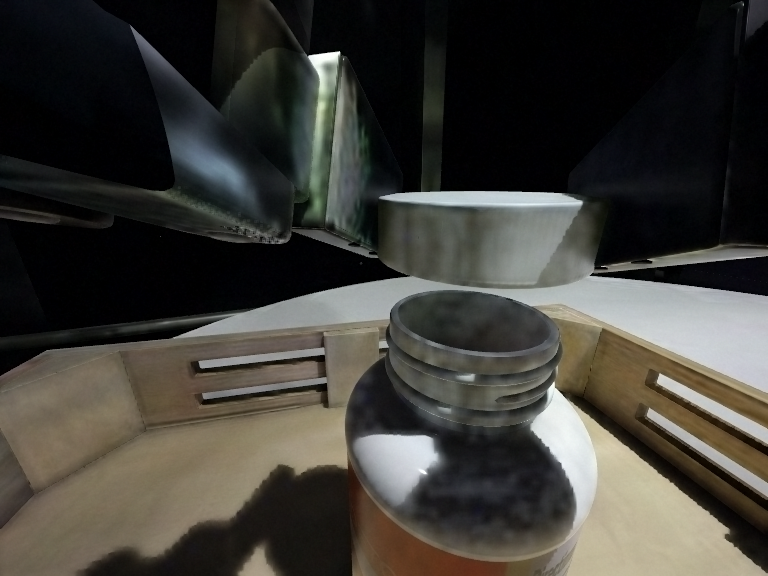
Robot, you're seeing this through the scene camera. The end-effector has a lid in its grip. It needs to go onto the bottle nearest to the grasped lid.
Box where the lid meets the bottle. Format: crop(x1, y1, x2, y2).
crop(310, 110, 690, 490)
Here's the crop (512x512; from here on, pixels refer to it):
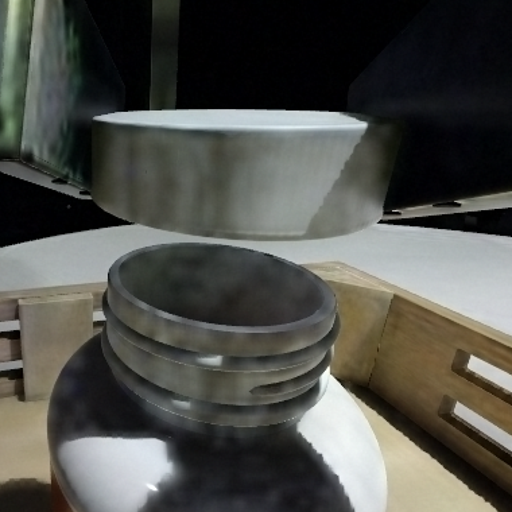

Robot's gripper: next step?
Tilt the lid's rear end 3.4 deg away from the camera, pivoting on its leading end. Then slide it straight on.

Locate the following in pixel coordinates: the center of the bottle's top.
[213, 275]

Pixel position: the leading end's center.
[221, 194]

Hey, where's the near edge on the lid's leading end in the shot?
[216, 239]

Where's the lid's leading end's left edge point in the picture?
[97, 185]

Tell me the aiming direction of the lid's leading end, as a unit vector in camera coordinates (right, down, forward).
[0.01, 0.93, 0.37]

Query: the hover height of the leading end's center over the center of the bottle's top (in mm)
13.4

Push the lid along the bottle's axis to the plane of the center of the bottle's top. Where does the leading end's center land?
[212, 275]

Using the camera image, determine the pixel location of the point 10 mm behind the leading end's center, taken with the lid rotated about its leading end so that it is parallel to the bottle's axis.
[228, 125]
